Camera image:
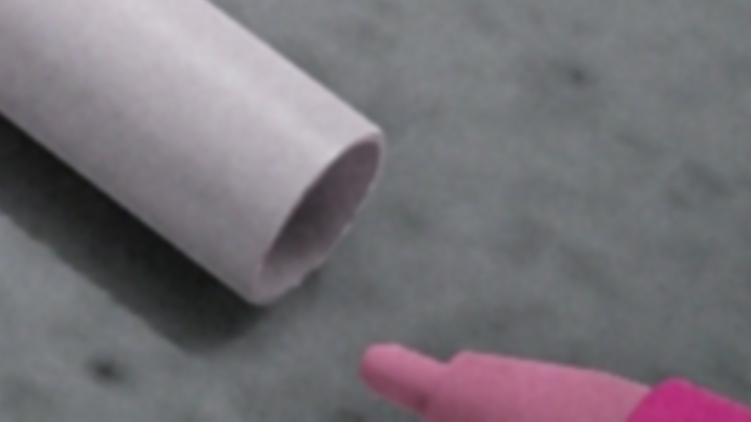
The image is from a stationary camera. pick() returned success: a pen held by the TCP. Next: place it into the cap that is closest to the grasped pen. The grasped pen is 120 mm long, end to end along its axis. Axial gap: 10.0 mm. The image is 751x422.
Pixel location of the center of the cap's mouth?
(319, 219)
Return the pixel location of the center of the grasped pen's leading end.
(367, 362)
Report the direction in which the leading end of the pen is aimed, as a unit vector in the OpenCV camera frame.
[-0.83, -0.32, 0.44]
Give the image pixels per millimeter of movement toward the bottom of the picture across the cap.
13.4
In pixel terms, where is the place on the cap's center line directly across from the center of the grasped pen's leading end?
(422, 296)
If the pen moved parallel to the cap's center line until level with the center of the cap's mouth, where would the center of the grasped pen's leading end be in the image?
(264, 283)
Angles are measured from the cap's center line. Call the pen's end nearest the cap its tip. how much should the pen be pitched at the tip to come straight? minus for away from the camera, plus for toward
+7°
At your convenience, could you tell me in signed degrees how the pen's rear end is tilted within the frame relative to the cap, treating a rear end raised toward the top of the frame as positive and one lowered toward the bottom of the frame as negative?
+13°
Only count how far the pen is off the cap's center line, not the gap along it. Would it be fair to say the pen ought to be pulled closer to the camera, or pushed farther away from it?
pushed
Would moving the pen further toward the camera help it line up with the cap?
No
